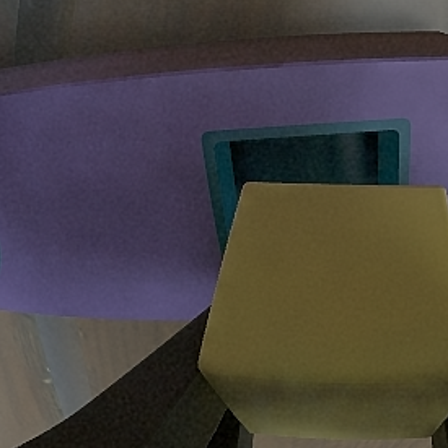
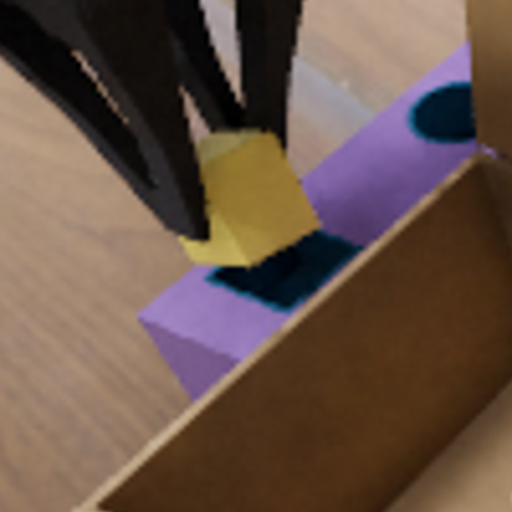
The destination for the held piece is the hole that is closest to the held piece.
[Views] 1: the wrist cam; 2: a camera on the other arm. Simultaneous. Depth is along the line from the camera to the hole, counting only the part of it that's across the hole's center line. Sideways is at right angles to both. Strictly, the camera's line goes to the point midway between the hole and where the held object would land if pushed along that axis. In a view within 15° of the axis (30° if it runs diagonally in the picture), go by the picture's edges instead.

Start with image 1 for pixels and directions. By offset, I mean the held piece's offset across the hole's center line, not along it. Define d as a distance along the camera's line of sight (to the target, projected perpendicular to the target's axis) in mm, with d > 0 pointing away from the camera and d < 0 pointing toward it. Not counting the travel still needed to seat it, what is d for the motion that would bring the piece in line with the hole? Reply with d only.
-0.7
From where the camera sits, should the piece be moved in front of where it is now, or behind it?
in front
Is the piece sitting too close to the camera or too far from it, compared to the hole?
Too far
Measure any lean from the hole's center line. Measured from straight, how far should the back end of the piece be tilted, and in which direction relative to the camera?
17°, toward the camera
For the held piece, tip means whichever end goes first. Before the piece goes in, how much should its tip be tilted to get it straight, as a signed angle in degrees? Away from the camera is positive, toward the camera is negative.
+17°
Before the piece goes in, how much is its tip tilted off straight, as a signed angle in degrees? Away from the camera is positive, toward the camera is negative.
-17°
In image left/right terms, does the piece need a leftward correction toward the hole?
Yes
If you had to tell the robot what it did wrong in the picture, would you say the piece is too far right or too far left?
I'd say it's too far right.
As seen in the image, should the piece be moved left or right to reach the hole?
Left
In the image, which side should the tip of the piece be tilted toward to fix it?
Left
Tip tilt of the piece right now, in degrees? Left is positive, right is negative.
-11°
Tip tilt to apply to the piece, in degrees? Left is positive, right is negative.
+11°
